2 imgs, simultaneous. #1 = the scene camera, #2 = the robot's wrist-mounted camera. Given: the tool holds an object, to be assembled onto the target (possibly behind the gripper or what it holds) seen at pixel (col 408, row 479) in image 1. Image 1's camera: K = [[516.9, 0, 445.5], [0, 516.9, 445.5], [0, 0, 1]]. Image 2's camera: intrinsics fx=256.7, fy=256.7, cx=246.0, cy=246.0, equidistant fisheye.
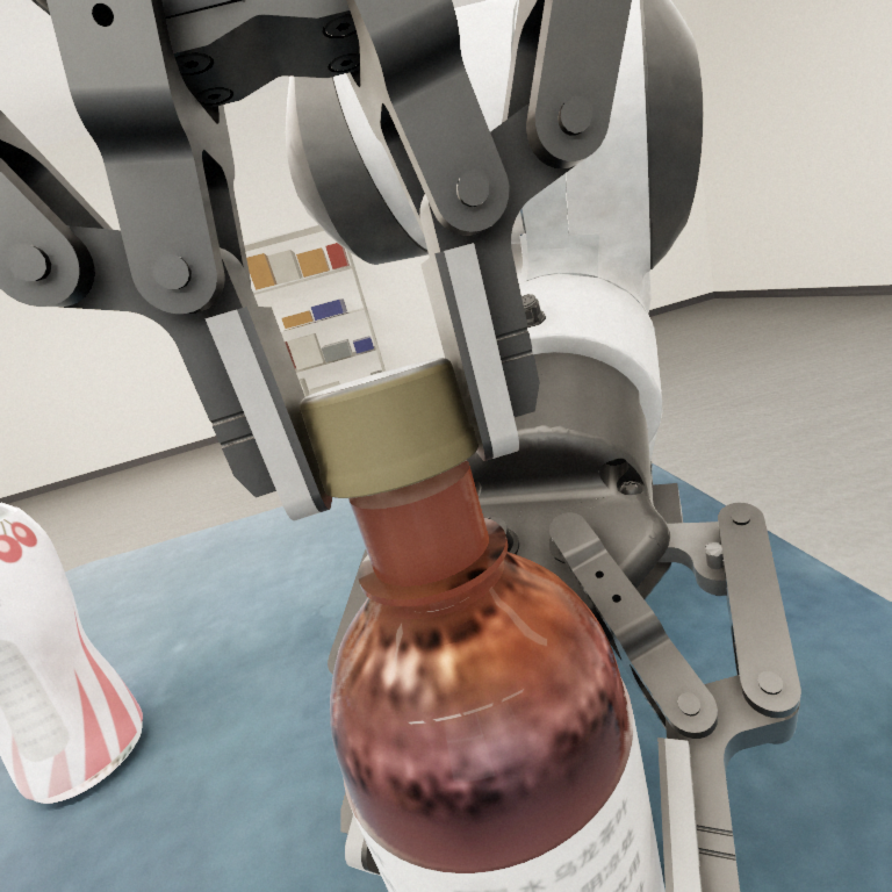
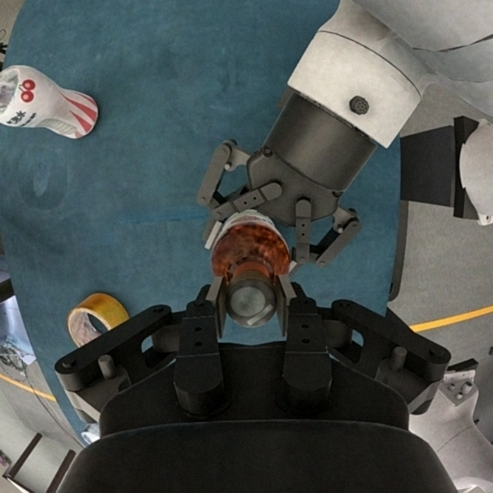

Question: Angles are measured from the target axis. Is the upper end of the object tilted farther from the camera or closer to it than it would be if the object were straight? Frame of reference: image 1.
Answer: farther
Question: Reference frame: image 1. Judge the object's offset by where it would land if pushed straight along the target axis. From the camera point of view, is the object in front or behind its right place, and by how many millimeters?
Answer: In front, 2.5 mm
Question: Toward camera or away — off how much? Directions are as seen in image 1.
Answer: 2.5 mm toward the camera.
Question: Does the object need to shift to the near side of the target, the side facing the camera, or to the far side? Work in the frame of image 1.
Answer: far
